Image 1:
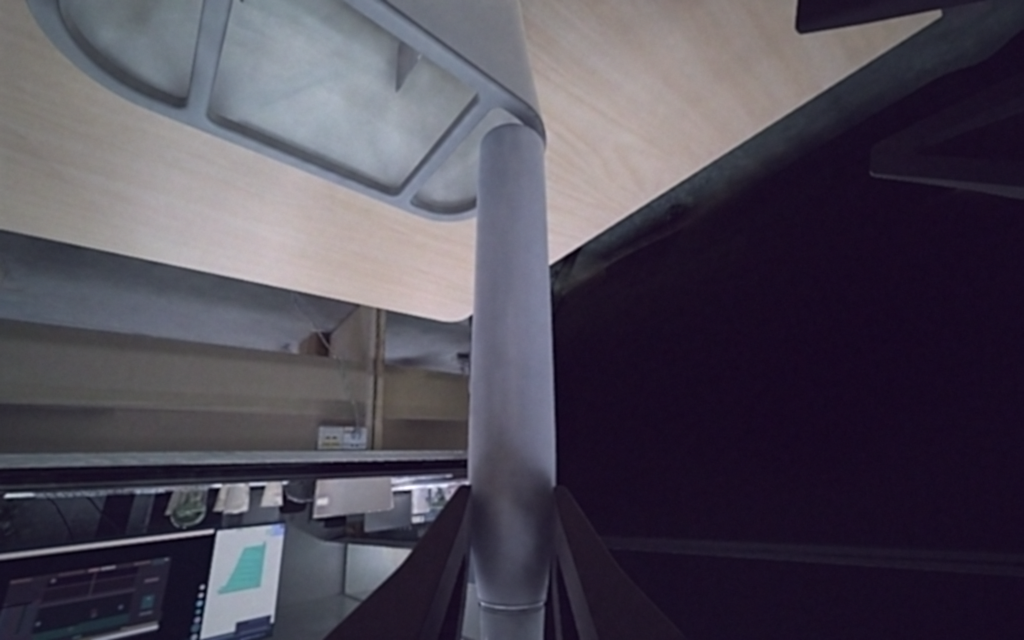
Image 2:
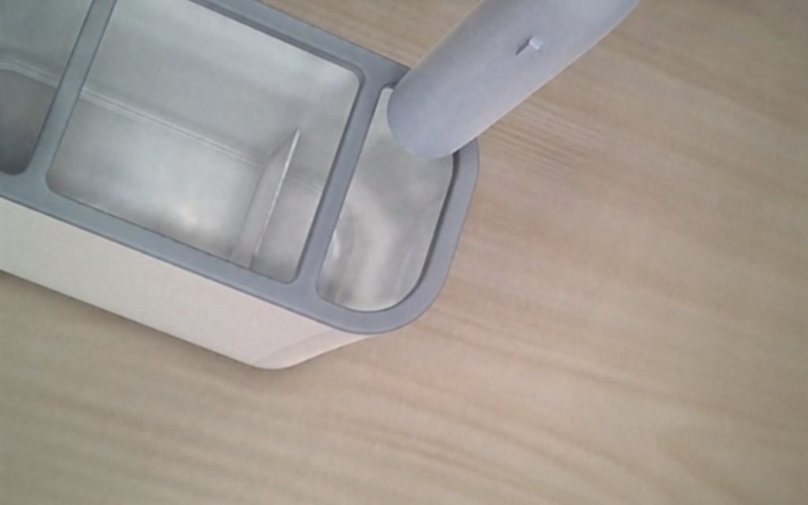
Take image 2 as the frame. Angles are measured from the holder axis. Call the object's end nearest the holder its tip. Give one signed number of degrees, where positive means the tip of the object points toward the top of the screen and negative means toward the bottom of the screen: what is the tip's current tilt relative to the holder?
2

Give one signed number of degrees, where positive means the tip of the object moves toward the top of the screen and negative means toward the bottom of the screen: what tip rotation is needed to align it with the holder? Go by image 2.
-2

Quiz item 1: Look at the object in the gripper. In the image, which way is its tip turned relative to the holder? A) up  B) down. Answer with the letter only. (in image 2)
A

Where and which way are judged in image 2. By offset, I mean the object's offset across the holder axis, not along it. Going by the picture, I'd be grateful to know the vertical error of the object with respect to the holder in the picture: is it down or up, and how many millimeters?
Up, 24.1 mm

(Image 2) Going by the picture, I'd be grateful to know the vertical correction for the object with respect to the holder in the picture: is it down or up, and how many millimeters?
Down, 24.1 mm

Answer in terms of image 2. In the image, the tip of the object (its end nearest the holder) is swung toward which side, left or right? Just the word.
right

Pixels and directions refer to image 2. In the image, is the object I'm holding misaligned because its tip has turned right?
Yes

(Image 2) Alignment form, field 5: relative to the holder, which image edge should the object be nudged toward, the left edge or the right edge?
Left edge
